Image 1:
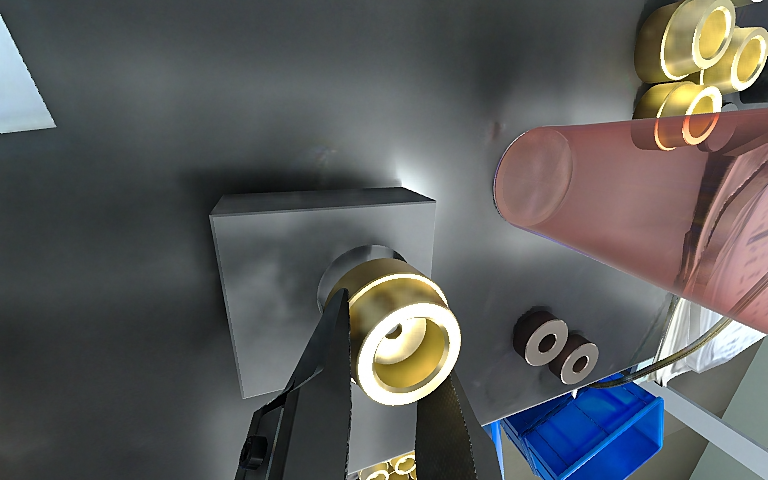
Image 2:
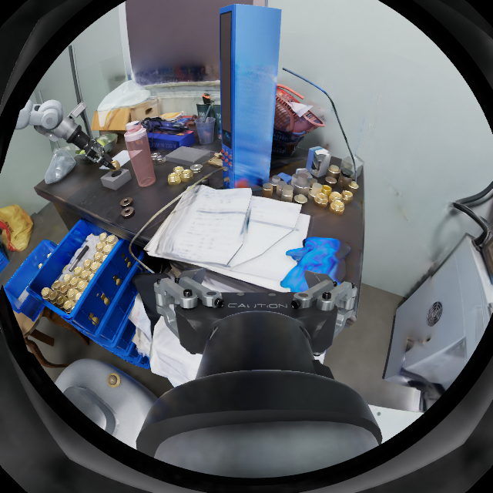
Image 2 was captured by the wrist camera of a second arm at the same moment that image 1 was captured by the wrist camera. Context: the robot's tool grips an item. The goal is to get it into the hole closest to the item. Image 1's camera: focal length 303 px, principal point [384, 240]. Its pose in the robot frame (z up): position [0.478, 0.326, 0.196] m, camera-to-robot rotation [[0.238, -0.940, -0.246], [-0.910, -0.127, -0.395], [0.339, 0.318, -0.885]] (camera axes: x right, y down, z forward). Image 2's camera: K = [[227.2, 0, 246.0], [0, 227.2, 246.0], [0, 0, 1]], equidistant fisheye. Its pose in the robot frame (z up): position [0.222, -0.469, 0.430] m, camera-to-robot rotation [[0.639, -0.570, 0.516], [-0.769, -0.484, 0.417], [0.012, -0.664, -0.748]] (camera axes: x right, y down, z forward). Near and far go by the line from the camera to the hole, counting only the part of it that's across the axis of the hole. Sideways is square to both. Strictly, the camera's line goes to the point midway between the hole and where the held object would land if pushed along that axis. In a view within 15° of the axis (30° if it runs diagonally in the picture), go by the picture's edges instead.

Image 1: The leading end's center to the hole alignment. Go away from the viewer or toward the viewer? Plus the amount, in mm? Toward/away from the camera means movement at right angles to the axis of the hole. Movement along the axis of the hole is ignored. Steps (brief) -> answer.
Image 1: leading end at [378, 311], hole at [367, 291]
Image 2: leading end at [115, 168], hole at [116, 173]
Let g be the gap along the axis, d the offset away from image 1's camera, and s the offset to the right in image 1
s ≈ -0.3 mm
In image 1 it looks 8.0 mm out along the axis: 0.55 g + 0.84 d = 8.0
In image 2 it looks 18.6 mm out along the axis: 0.92 g - 0.33 d - 0.22 s = 18.6
Solving: g = 19.1 mm, d = -3.0 mm
Final answer: 3.0 mm away
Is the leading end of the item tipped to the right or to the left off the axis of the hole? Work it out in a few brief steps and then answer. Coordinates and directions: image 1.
Leading end at [378, 311]
20 mm back along its center line: [402, 342]
If it were straight, that would be at [399, 346]
The difference has a component of 4.2 px to the right
At about 3.38 px/mm, that's 4.2 / 3.38 = 1.2 mm
Its tail end leans asin(1.2 / 20) = 3° that way, so its leading end points to the left
Final answer: Left
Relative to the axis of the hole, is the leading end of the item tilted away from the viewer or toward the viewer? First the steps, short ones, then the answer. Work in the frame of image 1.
Leading end at [378, 311]
20 mm back along its center line: [402, 342]
If it were straight, that would be at [399, 346]
The difference has a component of 2.2 px toward the viewer
At about 2.51 px/mm, that's 2.2 / 2.51 = 0.9 mm
Its tail end leans asin(0.9 / 20) = 3° that way, so its leading end points away from the viewer
Final answer: Away
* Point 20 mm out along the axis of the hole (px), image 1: [383, 317]
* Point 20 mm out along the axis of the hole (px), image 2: [114, 169]
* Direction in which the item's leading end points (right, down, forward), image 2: [-0.07, 0.70, 0.71]
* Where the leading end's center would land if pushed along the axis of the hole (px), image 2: [116, 173]
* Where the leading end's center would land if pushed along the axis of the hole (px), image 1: [363, 286]
